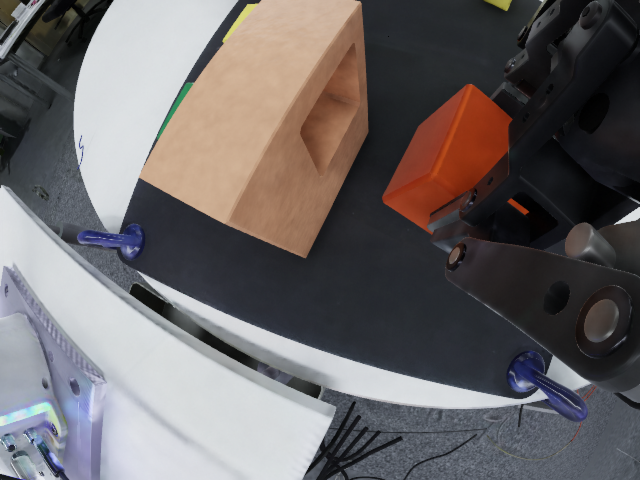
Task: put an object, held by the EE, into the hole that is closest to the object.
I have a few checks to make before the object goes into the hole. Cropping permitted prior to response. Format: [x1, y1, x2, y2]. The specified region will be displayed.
[270, 0, 600, 330]
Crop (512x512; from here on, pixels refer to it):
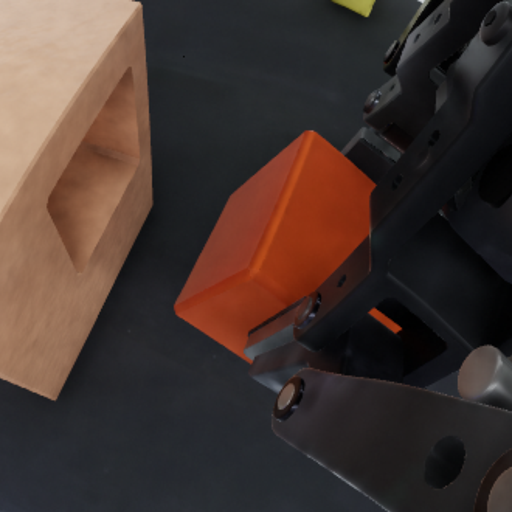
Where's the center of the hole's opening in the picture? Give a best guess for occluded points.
[103, 177]
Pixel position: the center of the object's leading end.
[237, 222]
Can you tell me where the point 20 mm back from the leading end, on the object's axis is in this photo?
[291, 263]
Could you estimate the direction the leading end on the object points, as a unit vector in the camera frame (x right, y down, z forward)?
[-0.86, -0.50, -0.11]
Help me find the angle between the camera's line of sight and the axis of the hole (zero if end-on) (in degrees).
71.5
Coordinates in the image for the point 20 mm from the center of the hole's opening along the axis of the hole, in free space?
[166, 199]
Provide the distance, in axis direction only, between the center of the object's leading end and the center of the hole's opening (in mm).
41.3
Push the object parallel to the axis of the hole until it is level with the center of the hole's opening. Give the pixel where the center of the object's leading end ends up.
[103, 172]
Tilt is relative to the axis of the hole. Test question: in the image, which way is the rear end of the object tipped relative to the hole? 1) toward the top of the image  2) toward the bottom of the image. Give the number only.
2
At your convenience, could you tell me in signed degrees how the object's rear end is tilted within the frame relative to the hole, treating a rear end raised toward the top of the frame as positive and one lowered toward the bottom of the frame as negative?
-12.1°
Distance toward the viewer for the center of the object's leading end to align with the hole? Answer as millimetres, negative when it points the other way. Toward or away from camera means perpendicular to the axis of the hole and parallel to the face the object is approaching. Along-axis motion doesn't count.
-1.7
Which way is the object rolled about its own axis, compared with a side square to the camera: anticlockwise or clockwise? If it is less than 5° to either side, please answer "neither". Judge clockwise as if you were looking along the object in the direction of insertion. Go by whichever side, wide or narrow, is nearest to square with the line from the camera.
clockwise
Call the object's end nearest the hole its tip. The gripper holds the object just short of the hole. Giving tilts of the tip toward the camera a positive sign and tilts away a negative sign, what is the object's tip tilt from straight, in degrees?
+14.7°
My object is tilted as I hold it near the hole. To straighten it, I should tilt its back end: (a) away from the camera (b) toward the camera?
b
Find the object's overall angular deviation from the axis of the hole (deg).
18.9
